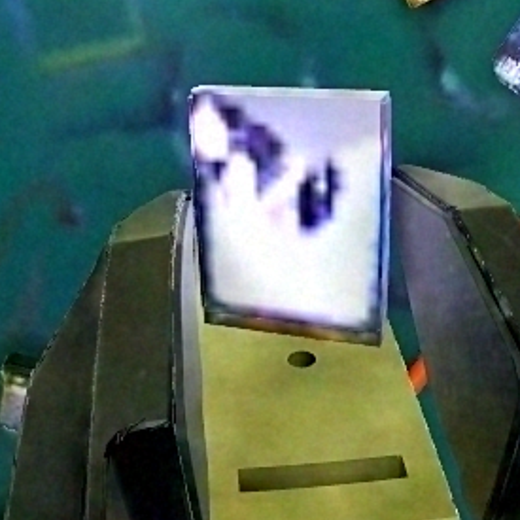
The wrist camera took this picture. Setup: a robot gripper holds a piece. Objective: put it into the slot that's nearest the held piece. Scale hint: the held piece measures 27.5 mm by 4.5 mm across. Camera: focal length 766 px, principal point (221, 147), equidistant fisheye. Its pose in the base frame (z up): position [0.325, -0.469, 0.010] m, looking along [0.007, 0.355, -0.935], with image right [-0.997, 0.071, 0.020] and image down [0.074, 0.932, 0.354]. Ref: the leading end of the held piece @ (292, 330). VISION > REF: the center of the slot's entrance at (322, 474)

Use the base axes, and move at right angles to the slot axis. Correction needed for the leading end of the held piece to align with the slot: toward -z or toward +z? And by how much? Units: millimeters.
0.0 mm
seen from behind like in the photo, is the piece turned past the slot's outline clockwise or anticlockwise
clockwise
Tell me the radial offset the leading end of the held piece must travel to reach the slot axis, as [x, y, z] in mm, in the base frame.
[-5.0, 0.1, 0.0]
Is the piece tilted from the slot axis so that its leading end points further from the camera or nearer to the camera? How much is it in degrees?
Nearer, 6°
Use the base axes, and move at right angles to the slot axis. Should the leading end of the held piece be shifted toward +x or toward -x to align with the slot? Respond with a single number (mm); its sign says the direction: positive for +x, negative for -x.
-5.0
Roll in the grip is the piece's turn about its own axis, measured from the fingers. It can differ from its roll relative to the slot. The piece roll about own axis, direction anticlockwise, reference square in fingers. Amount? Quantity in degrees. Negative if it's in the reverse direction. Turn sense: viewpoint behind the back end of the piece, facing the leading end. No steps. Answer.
-24
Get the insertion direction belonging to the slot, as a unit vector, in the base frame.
[0.01, 1.00, 0.00]
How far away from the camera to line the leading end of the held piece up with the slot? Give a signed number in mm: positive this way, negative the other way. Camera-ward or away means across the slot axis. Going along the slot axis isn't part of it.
0.6
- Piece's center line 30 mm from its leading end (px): (288, 134)
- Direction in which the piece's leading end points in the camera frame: [0.05, 0.97, 0.25]
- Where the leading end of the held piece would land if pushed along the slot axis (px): (293, 476)
